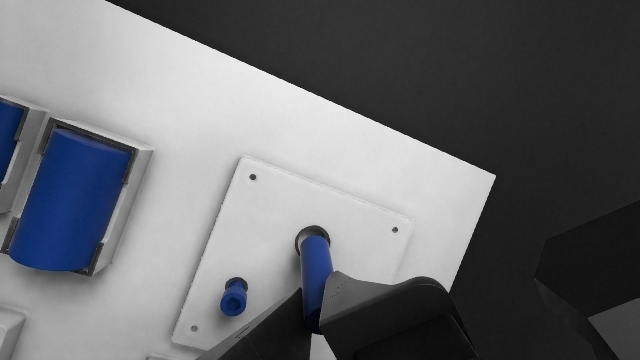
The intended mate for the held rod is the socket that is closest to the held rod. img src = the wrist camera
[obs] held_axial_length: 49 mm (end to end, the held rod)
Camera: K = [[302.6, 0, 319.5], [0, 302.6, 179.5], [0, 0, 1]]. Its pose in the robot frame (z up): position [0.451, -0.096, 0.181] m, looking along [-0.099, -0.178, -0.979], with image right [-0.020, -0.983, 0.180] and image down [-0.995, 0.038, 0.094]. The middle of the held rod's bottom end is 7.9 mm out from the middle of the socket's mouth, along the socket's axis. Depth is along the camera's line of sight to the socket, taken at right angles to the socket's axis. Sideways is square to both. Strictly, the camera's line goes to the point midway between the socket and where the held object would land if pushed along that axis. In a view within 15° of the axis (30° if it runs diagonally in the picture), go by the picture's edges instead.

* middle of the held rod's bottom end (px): (314, 247)
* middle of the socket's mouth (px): (312, 243)
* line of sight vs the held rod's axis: 37.9°
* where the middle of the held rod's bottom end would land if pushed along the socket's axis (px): (312, 242)

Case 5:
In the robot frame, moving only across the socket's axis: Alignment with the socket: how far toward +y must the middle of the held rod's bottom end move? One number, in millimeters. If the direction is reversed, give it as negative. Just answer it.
0

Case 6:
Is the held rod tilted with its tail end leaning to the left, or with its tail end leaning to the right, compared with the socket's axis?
left

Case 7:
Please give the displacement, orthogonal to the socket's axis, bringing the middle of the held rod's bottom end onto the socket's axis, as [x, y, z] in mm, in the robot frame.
[-0.1, -0.3, 0.0]

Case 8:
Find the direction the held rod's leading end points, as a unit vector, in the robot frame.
[0.33, -0.08, -0.94]

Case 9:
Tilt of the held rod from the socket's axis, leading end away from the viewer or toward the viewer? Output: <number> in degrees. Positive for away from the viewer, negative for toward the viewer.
-15.9

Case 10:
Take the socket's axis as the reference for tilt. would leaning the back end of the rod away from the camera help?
no

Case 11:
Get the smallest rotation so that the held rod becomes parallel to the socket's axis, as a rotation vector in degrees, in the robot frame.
[5, 20, 0]
